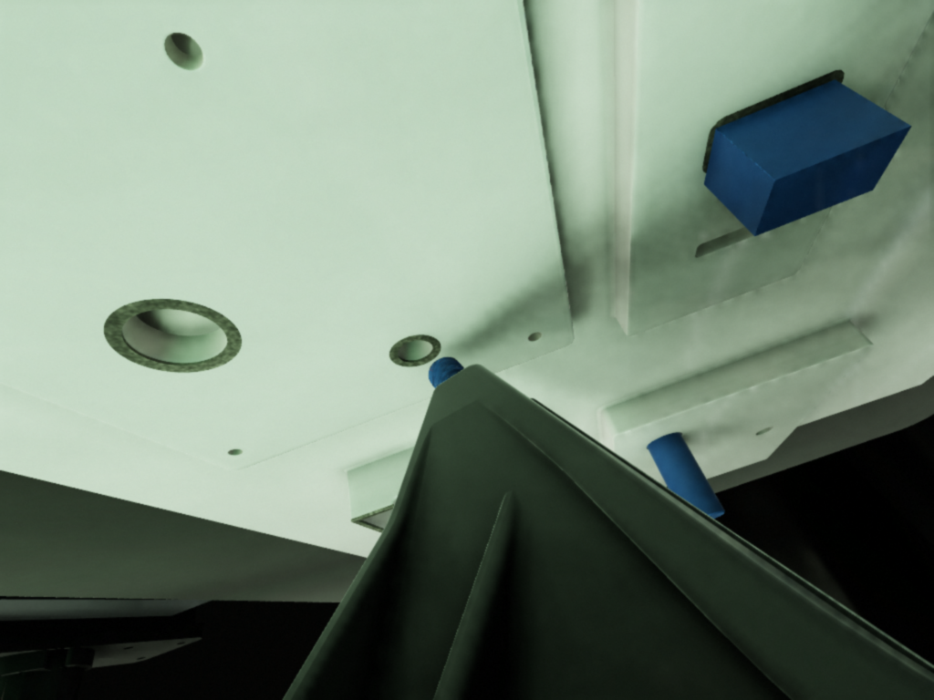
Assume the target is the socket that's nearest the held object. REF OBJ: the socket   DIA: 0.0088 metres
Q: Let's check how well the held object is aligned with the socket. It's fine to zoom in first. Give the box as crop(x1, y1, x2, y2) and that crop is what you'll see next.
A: crop(360, 300, 500, 440)
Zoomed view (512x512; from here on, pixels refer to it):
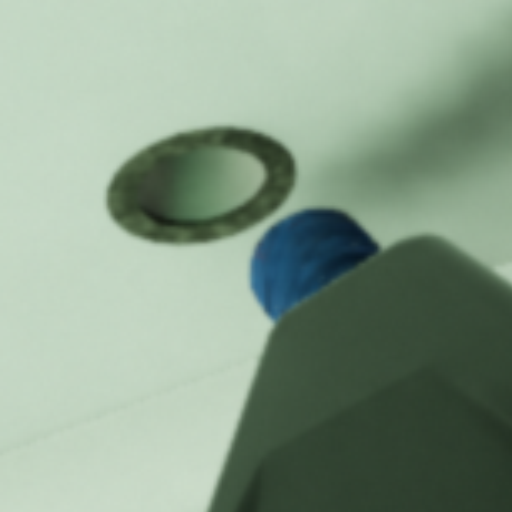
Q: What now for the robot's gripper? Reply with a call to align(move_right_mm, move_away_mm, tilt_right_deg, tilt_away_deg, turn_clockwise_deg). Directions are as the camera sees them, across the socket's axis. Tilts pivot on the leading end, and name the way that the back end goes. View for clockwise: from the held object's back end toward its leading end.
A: align(-5.5, -0.1, -10, 32, 0)
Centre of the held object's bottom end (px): (308, 263)
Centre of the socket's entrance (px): (202, 189)
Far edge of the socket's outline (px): (213, 225)
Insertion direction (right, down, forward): [-0.24, -0.79, 0.57]
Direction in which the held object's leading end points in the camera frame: [-0.34, -0.31, 0.89]
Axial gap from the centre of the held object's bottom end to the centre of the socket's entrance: 7.7 mm
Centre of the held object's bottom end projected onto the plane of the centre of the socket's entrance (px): (283, 170)
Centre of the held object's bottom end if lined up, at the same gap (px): (224, 282)
